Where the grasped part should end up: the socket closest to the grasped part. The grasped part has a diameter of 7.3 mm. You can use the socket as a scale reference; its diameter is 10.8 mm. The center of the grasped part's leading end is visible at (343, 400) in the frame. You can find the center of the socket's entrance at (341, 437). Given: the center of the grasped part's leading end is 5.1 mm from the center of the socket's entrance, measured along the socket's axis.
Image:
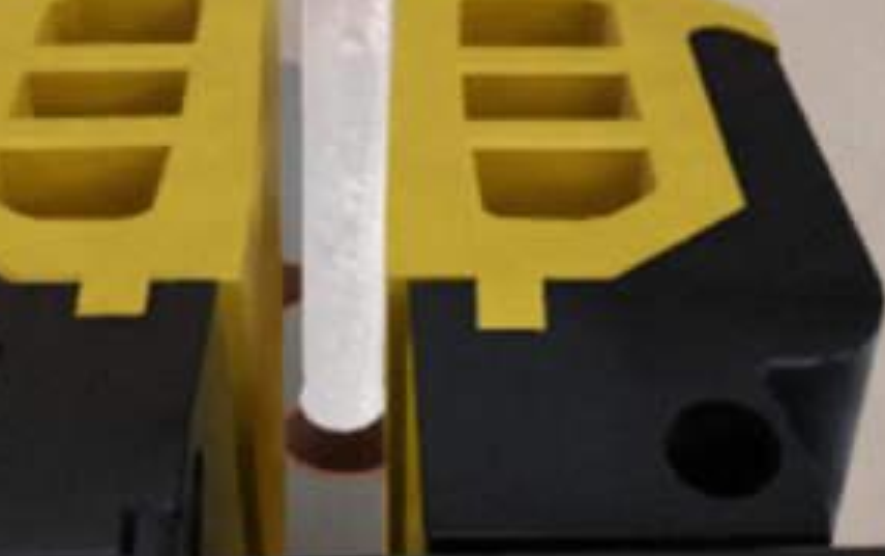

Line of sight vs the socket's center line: 57°
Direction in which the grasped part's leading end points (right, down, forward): [-0.03, 0.84, 0.54]
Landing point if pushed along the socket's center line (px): (338, 450)
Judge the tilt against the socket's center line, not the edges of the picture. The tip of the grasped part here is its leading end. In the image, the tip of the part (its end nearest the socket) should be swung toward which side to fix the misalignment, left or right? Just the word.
left
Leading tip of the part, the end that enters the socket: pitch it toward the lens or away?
Toward the lens
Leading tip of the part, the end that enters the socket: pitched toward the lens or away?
Away
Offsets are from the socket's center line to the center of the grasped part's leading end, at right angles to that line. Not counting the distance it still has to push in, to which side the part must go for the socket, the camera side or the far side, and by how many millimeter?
To the far side, 2.1 mm.
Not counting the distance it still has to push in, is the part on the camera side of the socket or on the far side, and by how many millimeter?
On the camera side, 2.1 mm.
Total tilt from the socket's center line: 12°
